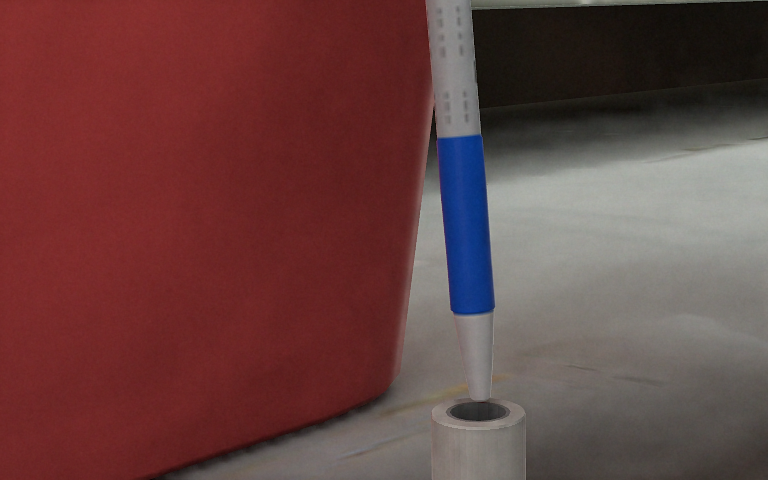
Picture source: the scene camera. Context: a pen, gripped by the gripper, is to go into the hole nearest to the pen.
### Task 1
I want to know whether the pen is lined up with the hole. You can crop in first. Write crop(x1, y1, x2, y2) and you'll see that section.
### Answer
crop(340, 220, 600, 480)
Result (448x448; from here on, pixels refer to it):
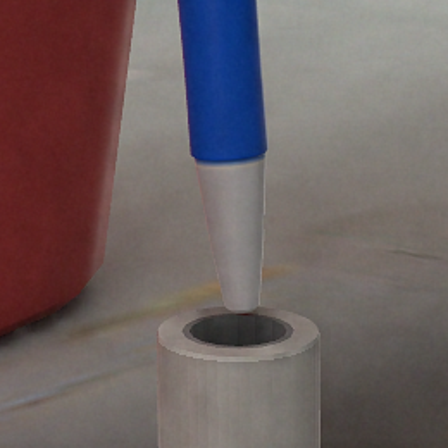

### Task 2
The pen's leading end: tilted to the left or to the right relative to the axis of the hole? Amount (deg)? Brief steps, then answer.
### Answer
Leading end at (242, 311)
30 mm back along its center line: (224, 86)
If it were straight, that would be at (240, 89)
The difference has a component of 15.5 px to the left
At about 7.71 px/mm, that's 15.5 / 7.71 = 2.0 mm
Its back end leans asin(2.0 / 30) = 4° that way, so its leading end points to the right
Answer: right, 4°

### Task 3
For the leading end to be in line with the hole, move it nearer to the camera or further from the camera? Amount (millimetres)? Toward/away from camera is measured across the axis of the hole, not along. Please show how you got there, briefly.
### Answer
Leading end at (242, 311), hole at (237, 330)
Gap along the axis ≈ 3.3 mm
Pushed straight in, it lands at (242, 335)
Its miss has a component of 4.5 px nearer to the camera
Scale that way ≈ 2.4 px/mm
Offset = 4.5 / 2.4 = 1.9 mm
Answer: further, 1.9 mm

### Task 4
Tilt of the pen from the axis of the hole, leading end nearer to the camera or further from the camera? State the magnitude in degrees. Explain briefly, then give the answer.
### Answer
Leading end at (242, 311)
30 mm back along its center line: (224, 86)
If it were straight, that would be at (240, 89)
The difference has a component of 3.6 px further from the camera
At about 1.63 px/mm, that's 3.6 / 1.63 = 2.2 mm
Its back end leans asin(2.2 / 30) = 4° that way, so its leading end points nearer to the camera
Answer: nearer, 4°
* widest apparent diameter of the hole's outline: 96 px
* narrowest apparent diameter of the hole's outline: 30 px
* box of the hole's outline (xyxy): [190, 315, 285, 345]
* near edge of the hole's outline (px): (238, 346)
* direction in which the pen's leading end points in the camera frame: [0.09, 0.99, 0.11]
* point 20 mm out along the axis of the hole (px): (236, 184)
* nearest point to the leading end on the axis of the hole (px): (237, 306)
